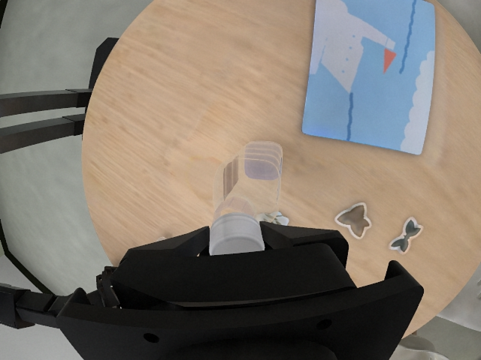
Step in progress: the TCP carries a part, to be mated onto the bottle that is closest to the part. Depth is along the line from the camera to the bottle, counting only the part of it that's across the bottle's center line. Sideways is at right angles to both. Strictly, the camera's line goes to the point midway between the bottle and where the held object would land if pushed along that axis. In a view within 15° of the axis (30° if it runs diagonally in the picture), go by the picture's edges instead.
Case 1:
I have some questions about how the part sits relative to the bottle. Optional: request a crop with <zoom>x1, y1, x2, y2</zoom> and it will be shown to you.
<zoom>190, 160, 290, 260</zoom>
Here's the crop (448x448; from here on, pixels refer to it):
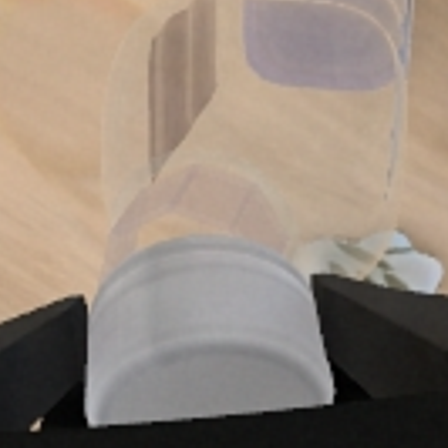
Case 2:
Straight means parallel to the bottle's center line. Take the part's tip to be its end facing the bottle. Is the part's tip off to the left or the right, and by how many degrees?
The left, 21°
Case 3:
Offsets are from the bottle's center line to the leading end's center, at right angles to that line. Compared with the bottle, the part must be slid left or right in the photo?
Left
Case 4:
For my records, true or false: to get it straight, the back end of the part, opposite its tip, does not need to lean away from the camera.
True
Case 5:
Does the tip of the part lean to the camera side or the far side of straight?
It leans to the camera side, by 8°.
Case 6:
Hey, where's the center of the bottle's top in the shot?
[182, 286]
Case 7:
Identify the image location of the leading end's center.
[202, 309]
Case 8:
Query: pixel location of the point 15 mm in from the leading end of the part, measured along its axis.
[208, 386]
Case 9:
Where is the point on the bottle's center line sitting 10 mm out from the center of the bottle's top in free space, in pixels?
[165, 318]
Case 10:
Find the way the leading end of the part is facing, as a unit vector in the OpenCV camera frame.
[-0.08, -0.54, 0.84]
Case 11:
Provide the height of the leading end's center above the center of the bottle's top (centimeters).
0.6 cm
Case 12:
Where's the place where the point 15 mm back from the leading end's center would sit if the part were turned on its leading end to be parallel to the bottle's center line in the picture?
[176, 363]
